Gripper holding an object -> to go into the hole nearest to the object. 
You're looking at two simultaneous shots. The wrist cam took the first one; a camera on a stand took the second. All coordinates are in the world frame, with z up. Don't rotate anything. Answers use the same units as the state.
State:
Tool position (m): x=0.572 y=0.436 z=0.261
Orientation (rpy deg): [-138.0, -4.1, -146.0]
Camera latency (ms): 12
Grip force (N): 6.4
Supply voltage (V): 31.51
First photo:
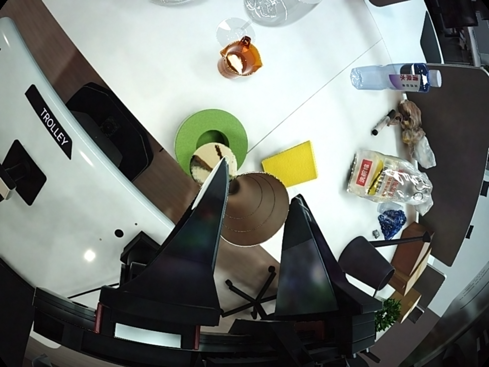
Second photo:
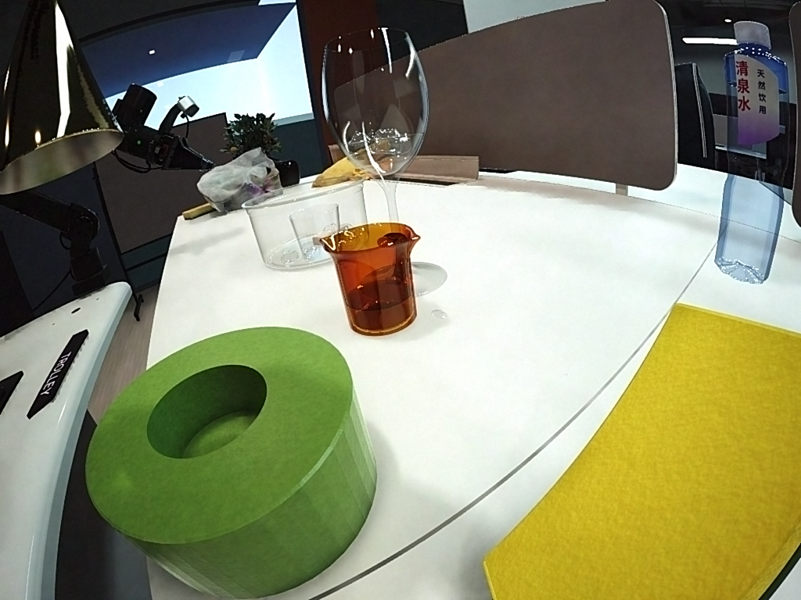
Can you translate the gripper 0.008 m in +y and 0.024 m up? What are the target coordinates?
x=0.572 y=0.444 z=0.285
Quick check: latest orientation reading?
[-138.0, -4.1, -146.0]
